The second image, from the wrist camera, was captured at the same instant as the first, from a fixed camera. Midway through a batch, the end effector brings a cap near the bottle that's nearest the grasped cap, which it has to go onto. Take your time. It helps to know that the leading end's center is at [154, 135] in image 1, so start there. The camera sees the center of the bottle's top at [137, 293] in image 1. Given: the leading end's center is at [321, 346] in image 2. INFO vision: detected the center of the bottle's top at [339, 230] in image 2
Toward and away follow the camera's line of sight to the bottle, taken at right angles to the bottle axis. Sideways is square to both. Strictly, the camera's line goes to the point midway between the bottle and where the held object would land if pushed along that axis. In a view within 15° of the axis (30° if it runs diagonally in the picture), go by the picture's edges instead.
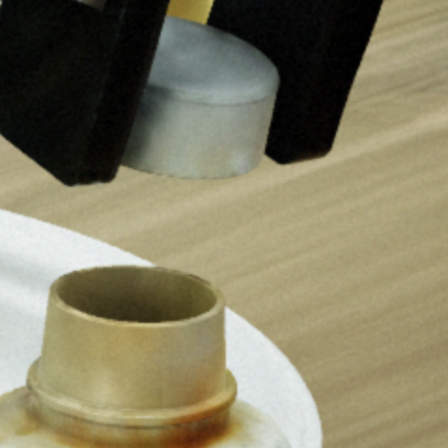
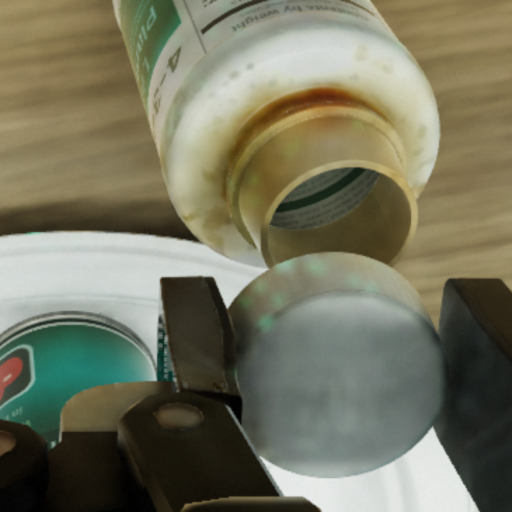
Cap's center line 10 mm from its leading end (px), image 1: [172, 63]
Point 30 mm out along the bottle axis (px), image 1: [152, 66]
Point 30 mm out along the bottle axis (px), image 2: [405, 366]
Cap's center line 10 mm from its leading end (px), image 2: [337, 386]
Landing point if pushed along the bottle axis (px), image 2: [289, 267]
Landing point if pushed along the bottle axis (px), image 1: [145, 270]
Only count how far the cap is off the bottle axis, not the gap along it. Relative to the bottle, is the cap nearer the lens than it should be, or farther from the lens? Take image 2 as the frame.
Farther
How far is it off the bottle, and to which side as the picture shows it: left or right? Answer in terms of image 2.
8.4 mm to the left
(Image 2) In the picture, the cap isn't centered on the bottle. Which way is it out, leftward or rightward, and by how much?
Leftward, 8.4 mm
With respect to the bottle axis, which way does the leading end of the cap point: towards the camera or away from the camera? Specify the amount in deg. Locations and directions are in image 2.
10.3° away
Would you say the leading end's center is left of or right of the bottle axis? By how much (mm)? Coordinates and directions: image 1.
0.8 mm right
